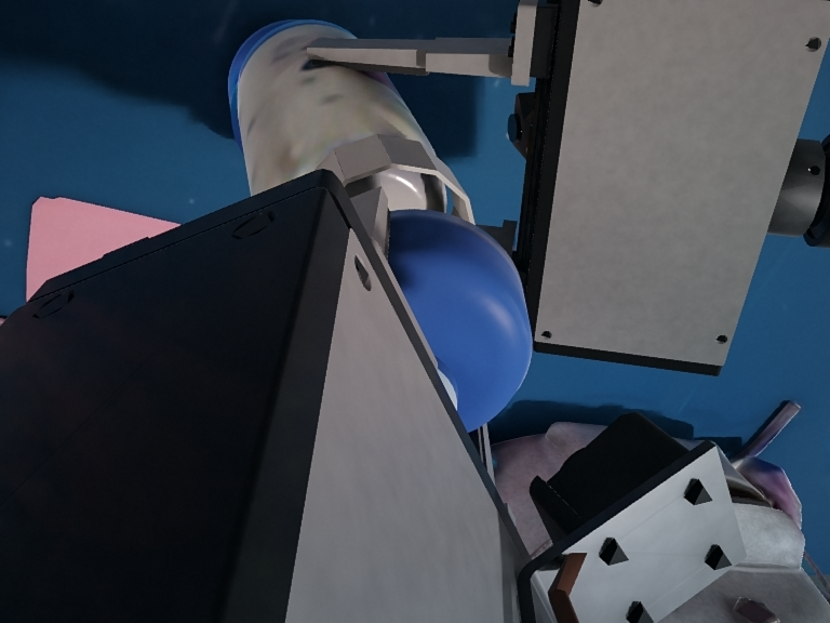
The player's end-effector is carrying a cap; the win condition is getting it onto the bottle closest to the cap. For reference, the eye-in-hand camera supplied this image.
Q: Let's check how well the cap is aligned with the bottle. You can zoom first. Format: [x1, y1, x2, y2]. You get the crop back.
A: [250, 60, 670, 480]
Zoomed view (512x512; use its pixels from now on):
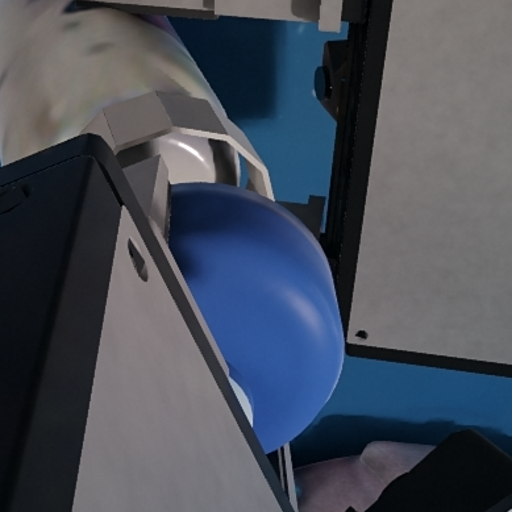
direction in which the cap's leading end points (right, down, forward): [0.03, -0.57, 0.82]
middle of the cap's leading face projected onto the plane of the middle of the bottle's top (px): (174, 235)
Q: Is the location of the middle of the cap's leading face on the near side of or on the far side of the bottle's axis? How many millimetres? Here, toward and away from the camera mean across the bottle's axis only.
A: far side, 2.3 mm
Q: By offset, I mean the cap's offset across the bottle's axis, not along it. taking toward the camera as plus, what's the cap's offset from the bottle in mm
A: -2.3 mm
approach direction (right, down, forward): [-0.23, -0.57, 0.79]
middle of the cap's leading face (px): (201, 300)
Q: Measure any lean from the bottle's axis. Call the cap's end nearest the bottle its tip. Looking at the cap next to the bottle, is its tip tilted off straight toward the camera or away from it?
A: Its tip is tilted off away from the camera.
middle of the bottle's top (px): (174, 227)
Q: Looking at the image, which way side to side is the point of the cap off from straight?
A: Right
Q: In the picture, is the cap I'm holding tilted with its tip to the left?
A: No
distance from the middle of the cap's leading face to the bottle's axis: 2.4 mm
